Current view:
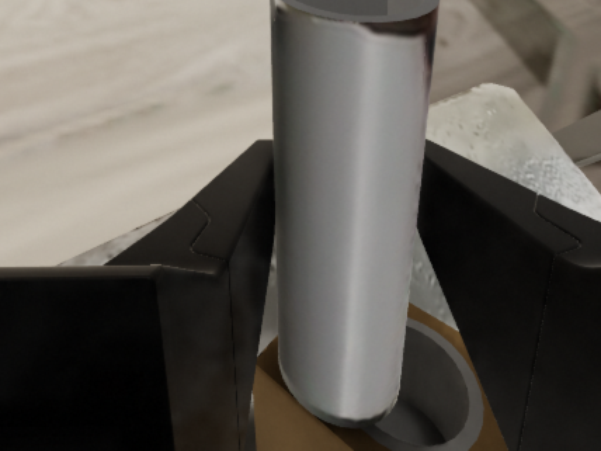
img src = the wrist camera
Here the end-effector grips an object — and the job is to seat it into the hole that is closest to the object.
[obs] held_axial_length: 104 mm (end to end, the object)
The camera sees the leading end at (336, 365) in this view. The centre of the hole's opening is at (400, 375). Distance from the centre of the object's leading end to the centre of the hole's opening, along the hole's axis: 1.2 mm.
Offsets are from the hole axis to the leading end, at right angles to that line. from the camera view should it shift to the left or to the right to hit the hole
to the right
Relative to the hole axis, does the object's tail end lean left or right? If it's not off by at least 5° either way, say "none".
none
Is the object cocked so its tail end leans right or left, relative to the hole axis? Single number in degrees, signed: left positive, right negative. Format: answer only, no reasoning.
-1
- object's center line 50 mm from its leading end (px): (341, 210)
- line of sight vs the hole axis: 36°
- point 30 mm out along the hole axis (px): (408, 287)
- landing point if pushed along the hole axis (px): (336, 369)
